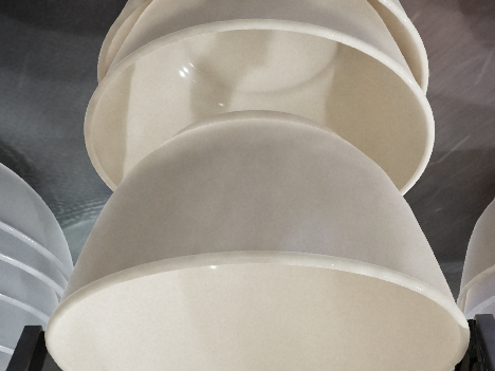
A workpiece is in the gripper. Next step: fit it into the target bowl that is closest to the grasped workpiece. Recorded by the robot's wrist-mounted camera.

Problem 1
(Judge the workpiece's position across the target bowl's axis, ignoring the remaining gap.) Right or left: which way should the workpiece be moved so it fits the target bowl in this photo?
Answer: right

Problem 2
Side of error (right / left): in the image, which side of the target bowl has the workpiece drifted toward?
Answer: Left

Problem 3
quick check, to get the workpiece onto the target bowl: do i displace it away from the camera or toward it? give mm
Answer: away from the camera, 5.6 mm
